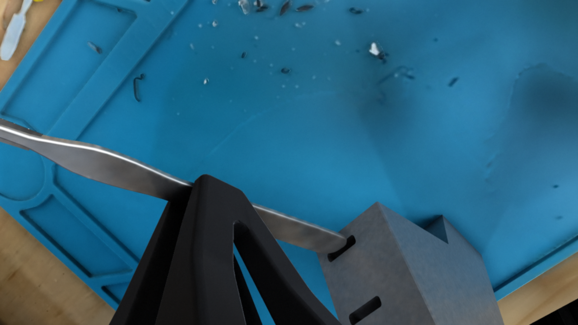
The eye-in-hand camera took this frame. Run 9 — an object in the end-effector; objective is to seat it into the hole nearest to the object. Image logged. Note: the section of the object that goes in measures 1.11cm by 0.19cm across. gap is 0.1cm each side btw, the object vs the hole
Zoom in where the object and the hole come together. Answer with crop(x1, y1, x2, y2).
crop(260, 190, 380, 310)
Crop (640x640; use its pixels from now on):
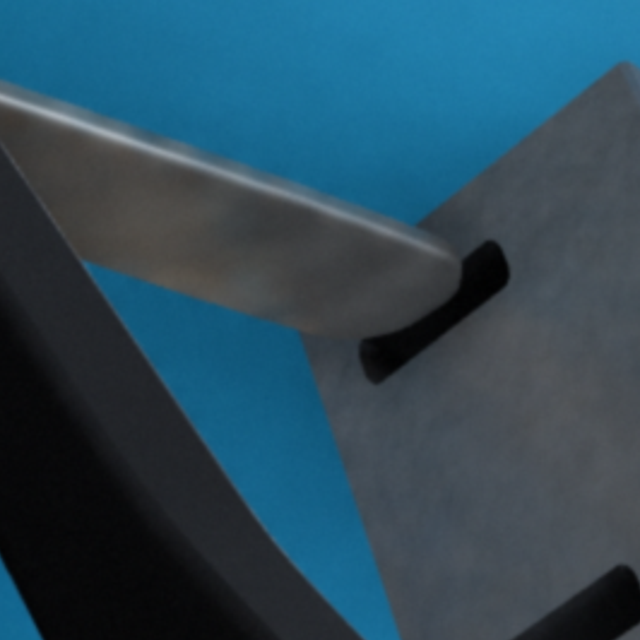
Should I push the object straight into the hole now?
Not yet. Tilt the object's rear end 4° toward the top of the picture and 9° further from the camera, pivoting on its leading end. Twist it 3° anticlockwise, as seen from its rear end. Then push it straight in.
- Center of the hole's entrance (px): [432, 312]
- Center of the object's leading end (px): [429, 304]
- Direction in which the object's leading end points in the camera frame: [0.62, 0.31, 0.72]
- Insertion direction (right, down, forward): [0.69, 0.40, 0.60]
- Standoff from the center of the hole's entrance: 1 mm
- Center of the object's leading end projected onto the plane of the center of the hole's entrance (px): [434, 306]
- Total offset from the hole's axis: 0 mm
